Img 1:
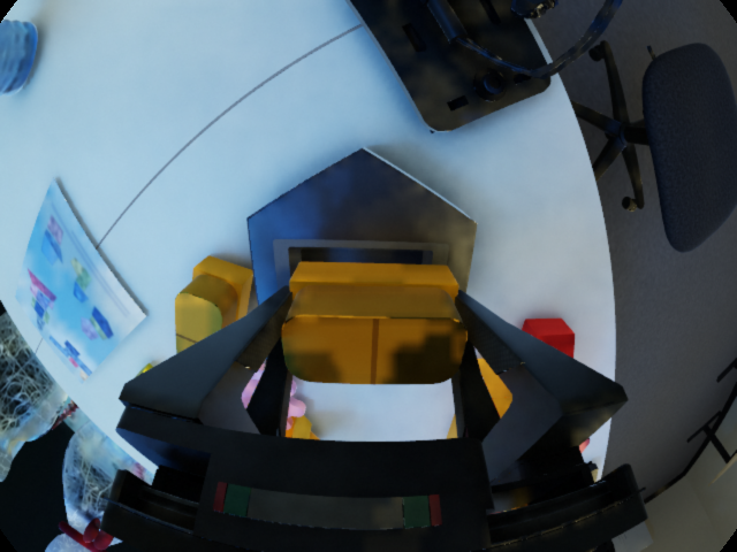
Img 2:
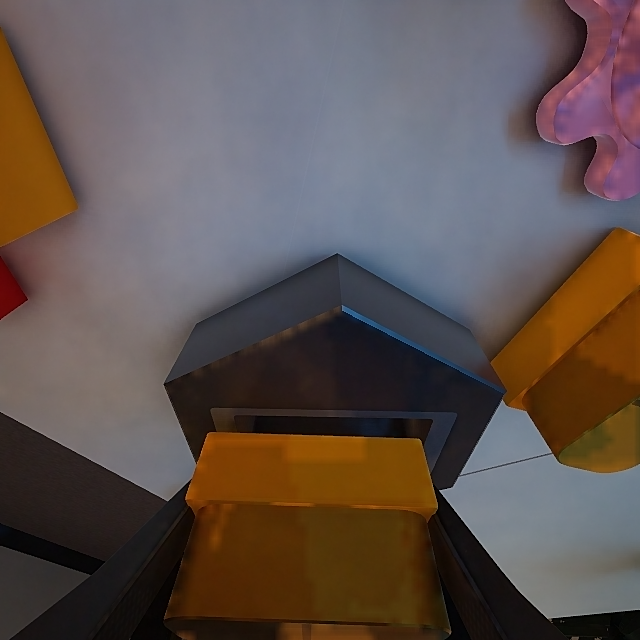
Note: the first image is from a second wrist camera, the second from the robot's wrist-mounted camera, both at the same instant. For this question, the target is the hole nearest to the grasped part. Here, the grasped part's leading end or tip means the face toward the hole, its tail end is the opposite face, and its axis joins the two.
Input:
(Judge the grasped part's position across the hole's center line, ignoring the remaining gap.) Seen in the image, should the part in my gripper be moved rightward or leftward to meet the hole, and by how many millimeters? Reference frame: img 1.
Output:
Leftward, 6 mm

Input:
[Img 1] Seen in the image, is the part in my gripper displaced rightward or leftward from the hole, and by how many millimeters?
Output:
Rightward, 6 mm

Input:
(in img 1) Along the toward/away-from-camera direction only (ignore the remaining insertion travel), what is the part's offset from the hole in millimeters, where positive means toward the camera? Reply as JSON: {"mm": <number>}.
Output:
{"mm": -3}
